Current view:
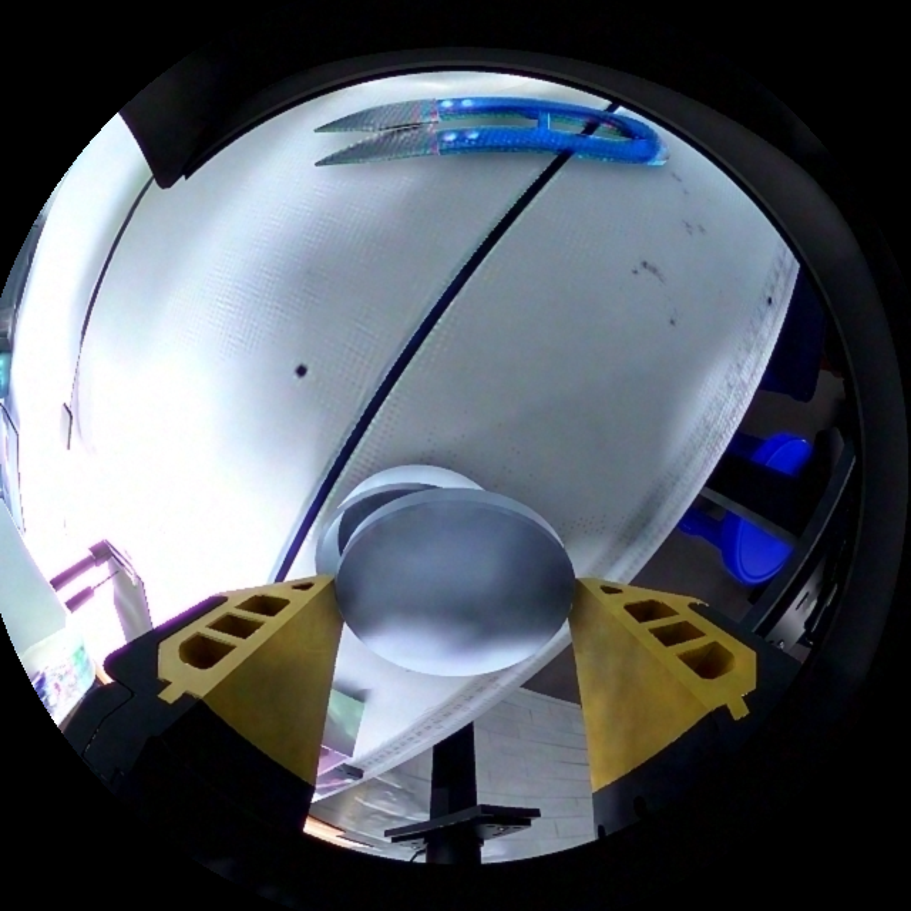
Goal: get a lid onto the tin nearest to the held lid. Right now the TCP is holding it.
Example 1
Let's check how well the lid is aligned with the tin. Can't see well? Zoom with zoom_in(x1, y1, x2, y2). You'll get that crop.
zoom_in(180, 180, 710, 710)
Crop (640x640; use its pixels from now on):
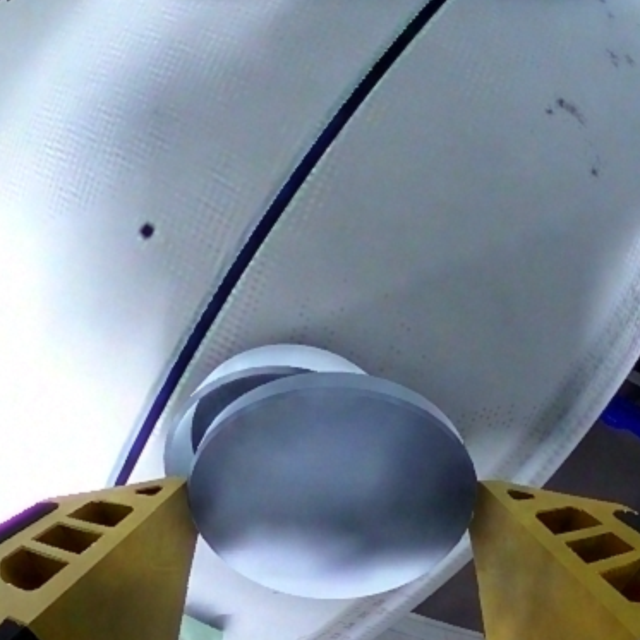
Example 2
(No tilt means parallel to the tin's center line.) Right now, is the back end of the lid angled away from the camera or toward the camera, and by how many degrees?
Away from the camera, 5 degrees
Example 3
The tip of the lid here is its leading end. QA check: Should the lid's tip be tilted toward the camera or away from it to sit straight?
The tip should be tilted 5° away from the camera.
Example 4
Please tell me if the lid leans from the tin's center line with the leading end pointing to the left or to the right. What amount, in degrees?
0°
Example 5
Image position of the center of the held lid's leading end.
[331, 498]
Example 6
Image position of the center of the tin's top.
[283, 485]
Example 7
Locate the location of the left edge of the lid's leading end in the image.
[195, 481]
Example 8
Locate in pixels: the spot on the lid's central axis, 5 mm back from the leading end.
[331, 512]
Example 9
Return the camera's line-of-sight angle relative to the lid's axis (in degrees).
42
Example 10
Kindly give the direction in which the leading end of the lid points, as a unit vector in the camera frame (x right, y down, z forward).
[0.00, -0.32, 0.95]
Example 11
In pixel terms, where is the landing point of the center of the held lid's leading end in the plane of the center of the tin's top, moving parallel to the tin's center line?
[332, 487]
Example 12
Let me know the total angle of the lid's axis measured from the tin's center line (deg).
5
